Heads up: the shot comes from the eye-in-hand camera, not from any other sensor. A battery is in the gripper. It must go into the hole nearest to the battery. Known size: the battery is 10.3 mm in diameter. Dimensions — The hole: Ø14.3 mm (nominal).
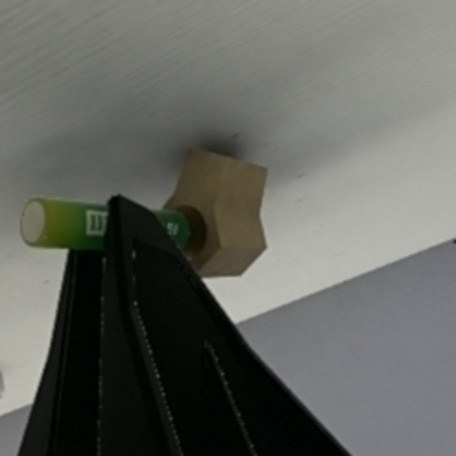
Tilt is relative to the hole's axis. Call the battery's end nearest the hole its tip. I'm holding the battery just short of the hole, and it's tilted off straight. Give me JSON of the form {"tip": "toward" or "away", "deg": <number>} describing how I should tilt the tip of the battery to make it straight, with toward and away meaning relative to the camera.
{"tip": "away", "deg": 5}
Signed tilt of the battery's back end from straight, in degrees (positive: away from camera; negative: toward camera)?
+5°
